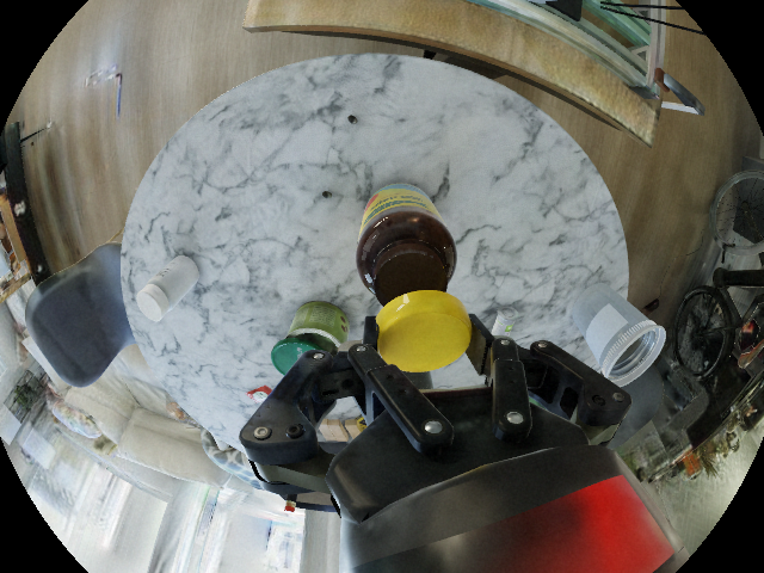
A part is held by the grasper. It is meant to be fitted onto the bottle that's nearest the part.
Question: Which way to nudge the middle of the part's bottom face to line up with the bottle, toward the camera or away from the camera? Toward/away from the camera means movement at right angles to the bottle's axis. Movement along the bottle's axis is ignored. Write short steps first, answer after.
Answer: Leading end at [421, 326], bottle at [411, 286]
Gap along the axis ≈ 30.4 mm
Pushed straight on, it lands at [416, 298]
Its miss has a component of 11.9 px away from the camera
Scale that way ≈ 1.25 px/mm
Offset = 11.9 / 1.25 = 9.5 mm
Answer: toward
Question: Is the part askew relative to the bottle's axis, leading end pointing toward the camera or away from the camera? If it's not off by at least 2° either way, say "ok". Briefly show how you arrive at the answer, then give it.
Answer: Leading end at [421, 326]
10 mm back along its center line: [423, 339]
If it were straight, that would be at [423, 338]
The difference has a component of 1.7 px away from the camera
At about 1.3 px/mm, that's 1.7 / 1.3 = 1.3 mm
Its back end leans asin(1.3 / 10) = 7° that way, so its leading end points toward the camera
Answer: toward
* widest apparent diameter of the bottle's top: 74 px
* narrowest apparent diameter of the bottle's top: 63 px
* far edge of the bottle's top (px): [416, 316]
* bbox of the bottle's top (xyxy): [373, 252, 447, 316]
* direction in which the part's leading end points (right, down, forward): [-0.03, -0.62, 0.78]
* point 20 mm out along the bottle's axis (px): [414, 304]
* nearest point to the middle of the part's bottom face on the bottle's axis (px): [415, 314]
